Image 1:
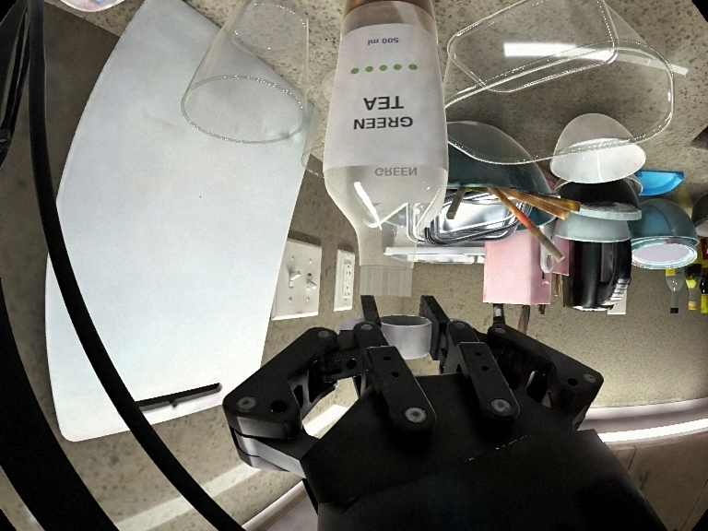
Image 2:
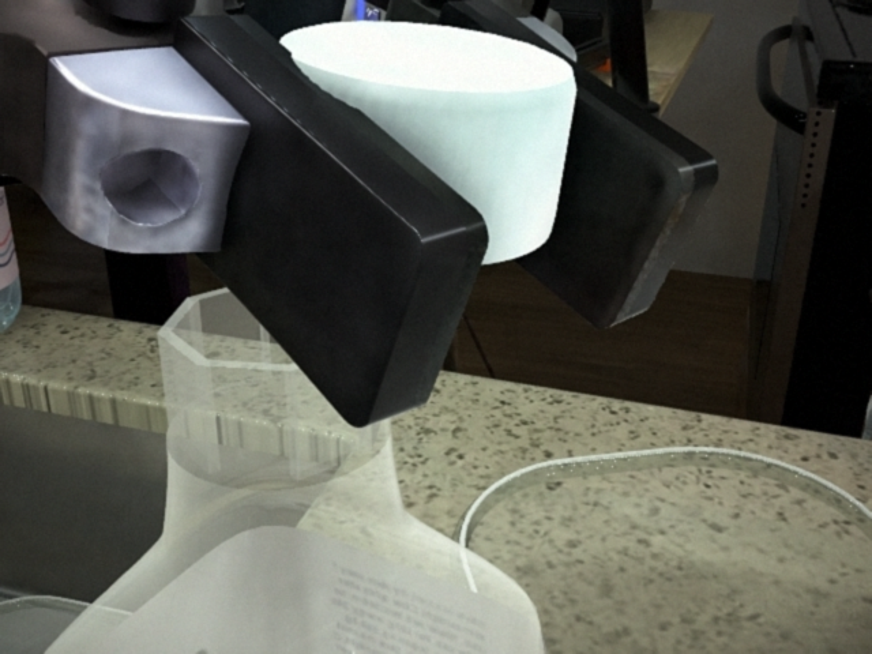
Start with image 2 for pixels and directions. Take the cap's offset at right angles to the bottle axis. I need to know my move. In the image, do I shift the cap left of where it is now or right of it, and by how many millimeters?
Left of it, 15.5 mm

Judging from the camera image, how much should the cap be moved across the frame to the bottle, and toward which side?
15.5 mm toward the left

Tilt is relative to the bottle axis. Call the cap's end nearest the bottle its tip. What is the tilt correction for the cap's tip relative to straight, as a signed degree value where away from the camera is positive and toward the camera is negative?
-3°

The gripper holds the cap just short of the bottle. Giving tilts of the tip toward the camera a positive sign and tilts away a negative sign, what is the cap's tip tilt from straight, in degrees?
-3°

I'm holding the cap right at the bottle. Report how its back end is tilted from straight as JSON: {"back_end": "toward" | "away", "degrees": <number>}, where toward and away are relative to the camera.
{"back_end": "toward", "degrees": 3}

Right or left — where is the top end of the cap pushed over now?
It is pushed over to the right.
